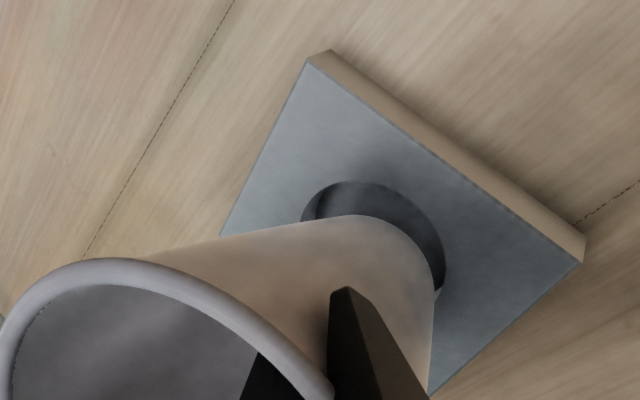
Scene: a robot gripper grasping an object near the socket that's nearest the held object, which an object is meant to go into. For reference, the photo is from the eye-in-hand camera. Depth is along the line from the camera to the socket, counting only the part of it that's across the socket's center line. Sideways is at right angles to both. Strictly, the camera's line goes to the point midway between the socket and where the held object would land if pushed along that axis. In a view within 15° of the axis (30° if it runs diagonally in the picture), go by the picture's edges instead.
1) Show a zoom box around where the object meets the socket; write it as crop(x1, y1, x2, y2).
crop(210, 90, 520, 400)
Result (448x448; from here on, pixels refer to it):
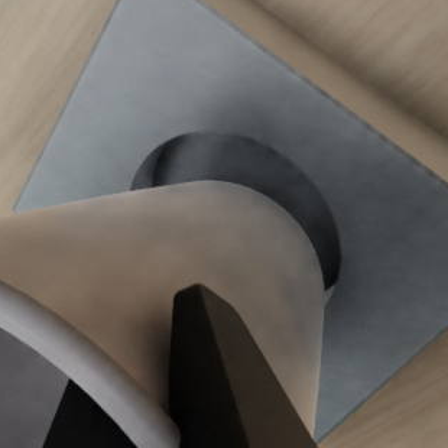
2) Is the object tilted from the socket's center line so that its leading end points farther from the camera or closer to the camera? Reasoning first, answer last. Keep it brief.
If it were straight, the object would be seen about 40° from end-on
It's seen about 31° from end-on
Its tail end leans 40 - 31 = 9° closer to the camera, so its leading end points farther from the camera
So: Farther
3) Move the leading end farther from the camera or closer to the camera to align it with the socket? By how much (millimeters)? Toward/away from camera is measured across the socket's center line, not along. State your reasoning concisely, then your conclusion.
Leading end at (223,278), socket at (227,237)
Gap along the axis ≈ 6.8 mm
Pushed straight in, it lands at (233,265)
Its miss has a component of 18.5 px farther from the camera
Scale that way ≈ 2.86 px/mm
Offset = 18.5 / 2.86 = 6.5 mm
So: Closer, 6.5 mm
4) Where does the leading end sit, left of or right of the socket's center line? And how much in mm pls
Right, 6.1 mm
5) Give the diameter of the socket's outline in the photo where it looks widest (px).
231 px
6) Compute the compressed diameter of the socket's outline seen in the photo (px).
182 px
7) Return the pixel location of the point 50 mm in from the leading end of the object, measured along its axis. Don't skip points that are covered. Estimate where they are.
(142,364)
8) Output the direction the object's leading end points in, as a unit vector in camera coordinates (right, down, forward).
[0.42, -0.25, 0.87]
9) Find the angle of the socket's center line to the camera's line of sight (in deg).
37 degrees
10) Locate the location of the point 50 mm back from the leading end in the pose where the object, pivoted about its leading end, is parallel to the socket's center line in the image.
(134,392)
